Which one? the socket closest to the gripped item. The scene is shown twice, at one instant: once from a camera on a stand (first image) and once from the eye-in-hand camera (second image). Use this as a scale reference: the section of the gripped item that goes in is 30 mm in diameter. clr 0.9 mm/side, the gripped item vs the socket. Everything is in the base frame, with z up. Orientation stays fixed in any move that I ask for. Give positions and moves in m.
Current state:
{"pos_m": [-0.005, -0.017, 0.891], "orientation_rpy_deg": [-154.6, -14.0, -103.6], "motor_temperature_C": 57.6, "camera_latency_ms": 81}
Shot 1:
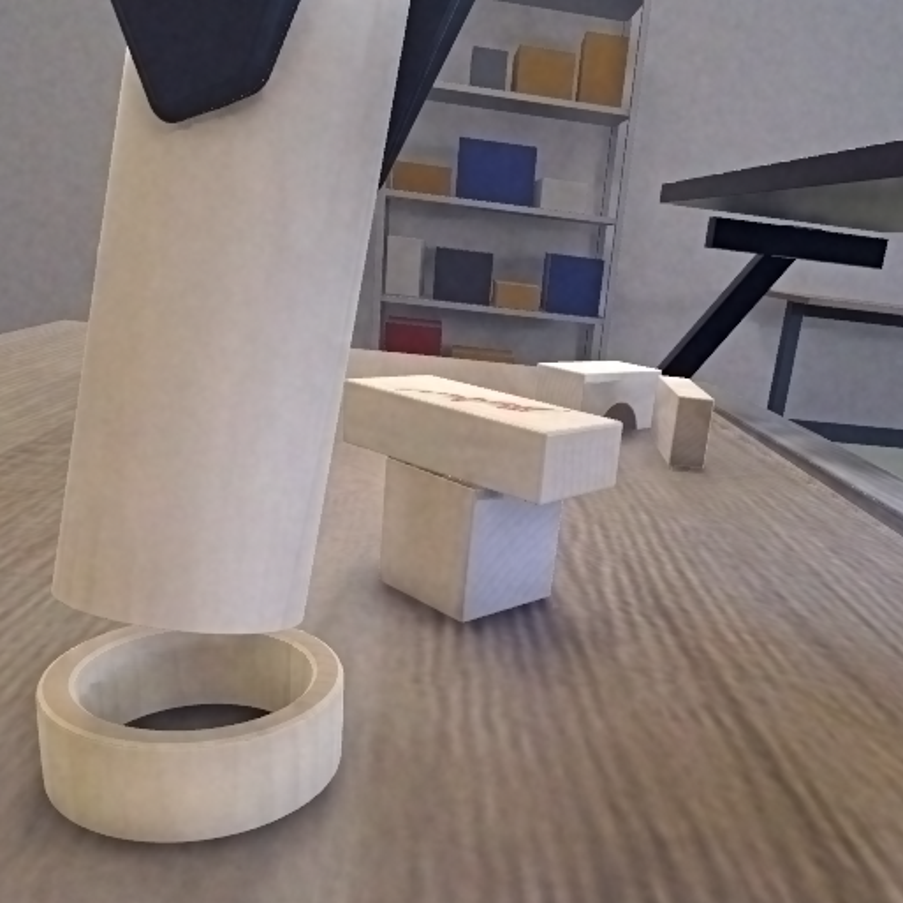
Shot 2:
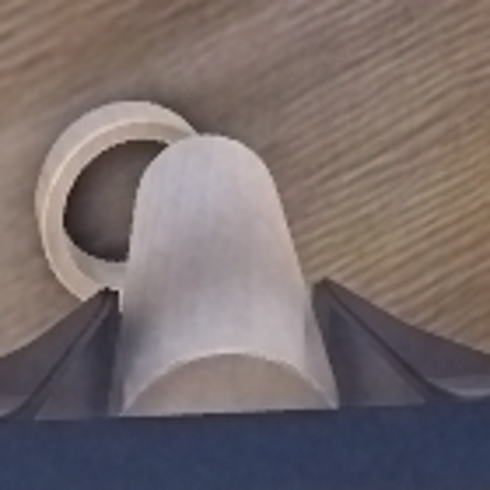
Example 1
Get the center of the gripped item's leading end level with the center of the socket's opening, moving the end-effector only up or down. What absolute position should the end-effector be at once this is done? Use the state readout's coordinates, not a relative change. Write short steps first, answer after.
Now at [-0.005, -0.017, 0.891]
Move by [0.000, 0.000, -0.016]
x: -0.005 + 0.000 = -0.005
y: -0.017 + 0.000 = -0.017
z: 0.891 - 0.016 = 0.875
Answer: [-0.005, -0.017, 0.875]
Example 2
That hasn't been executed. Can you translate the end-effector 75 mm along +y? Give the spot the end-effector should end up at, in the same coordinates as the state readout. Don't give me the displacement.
[-0.005, 0.058, 0.891]
